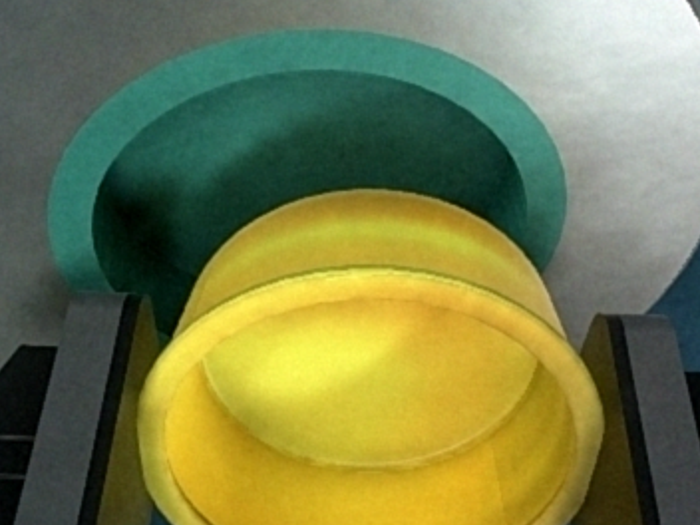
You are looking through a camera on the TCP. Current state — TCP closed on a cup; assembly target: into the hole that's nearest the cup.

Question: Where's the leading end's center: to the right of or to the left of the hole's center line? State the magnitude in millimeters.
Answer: right, 5.1 mm
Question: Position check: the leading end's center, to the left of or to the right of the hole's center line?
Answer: right
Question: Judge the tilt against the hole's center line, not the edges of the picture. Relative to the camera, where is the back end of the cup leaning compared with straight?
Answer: Toward the camera
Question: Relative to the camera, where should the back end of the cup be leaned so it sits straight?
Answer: Away from the camera
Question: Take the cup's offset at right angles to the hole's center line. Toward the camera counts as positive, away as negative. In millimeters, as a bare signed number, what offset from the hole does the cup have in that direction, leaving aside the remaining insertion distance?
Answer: -11.5
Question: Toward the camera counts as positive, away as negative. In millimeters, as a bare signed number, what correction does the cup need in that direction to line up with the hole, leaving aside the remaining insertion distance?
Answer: 11.5
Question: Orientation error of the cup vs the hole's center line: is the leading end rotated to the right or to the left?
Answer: right
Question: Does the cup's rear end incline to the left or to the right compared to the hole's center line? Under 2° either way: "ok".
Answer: left
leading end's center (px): [370, 342]
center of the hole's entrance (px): [314, 243]
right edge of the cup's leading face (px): [553, 333]
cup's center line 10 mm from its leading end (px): [369, 402]
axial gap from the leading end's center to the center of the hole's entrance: 5.4 mm
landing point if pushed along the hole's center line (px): [365, 304]
